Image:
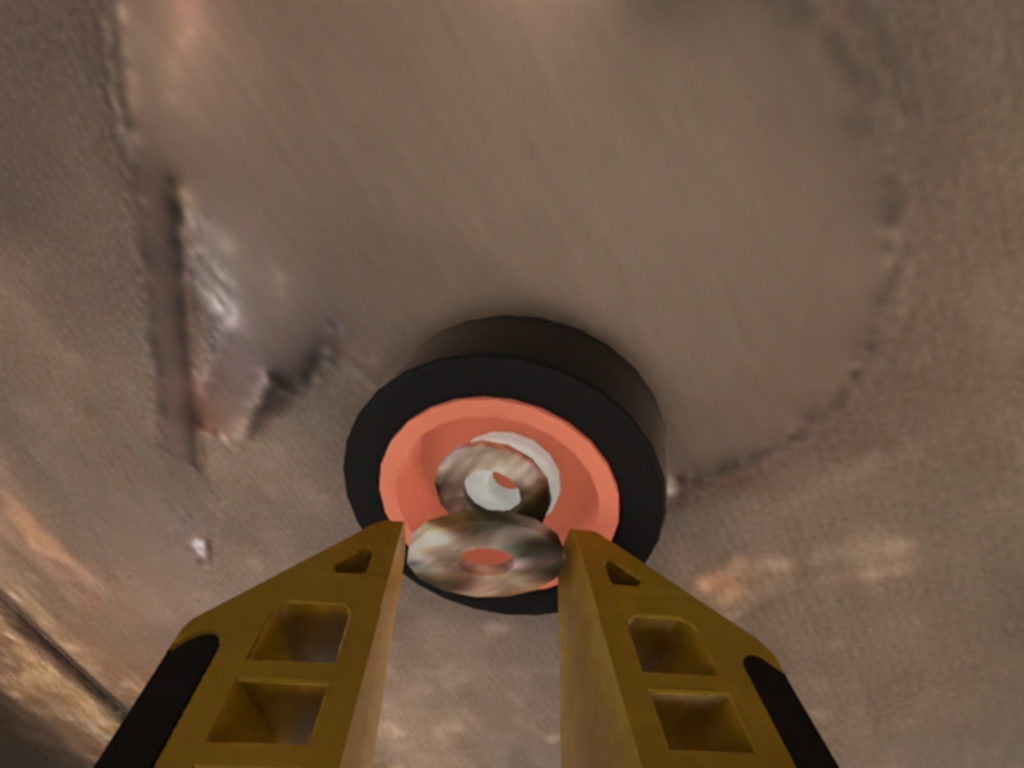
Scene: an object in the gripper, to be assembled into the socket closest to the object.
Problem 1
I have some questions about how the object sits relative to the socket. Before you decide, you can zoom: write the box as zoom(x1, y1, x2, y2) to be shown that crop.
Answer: zoom(350, 330, 720, 700)
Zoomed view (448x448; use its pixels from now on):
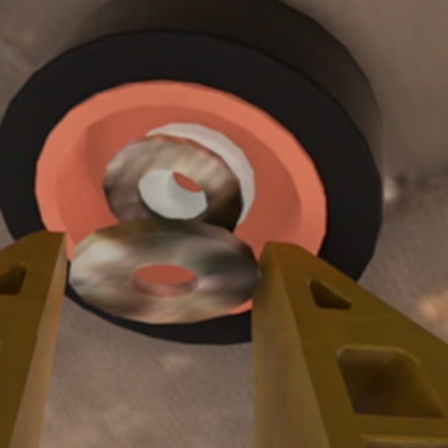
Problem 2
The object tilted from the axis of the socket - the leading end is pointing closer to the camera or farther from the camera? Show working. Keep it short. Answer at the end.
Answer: If it were straight, the object would be seen about 48° from end-on
It's seen about 61° from end-on
Its rear end leans 61 - 48 = 13° farther from the camera, so its leading end points closer to the camera
Final answer: Closer
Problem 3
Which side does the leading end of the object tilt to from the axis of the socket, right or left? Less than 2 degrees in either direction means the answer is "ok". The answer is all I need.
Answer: Left
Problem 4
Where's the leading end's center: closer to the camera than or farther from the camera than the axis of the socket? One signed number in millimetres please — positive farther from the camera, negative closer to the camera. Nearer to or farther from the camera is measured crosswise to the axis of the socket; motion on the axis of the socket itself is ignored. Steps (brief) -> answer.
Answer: Leading end at (165, 268), socket at (173, 210)
Gap along the axis ≈ 11.9 mm
Pushed straight in, it lands at (183, 218)
Its miss has a component of 3.7 px farther from the camera
Scale that way ≈ 4.25 px/mm
Offset = 3.7 / 4.25 = 0.9 mm
Final answer: 0.9
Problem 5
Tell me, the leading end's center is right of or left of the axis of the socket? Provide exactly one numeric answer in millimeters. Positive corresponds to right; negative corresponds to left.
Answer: 2.1
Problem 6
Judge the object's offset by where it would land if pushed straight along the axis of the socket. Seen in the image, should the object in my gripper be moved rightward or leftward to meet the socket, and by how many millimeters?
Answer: Leftward, 2.1 mm
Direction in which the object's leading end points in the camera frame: [0.00, -0.71, 0.70]
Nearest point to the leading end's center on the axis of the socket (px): (154, 259)
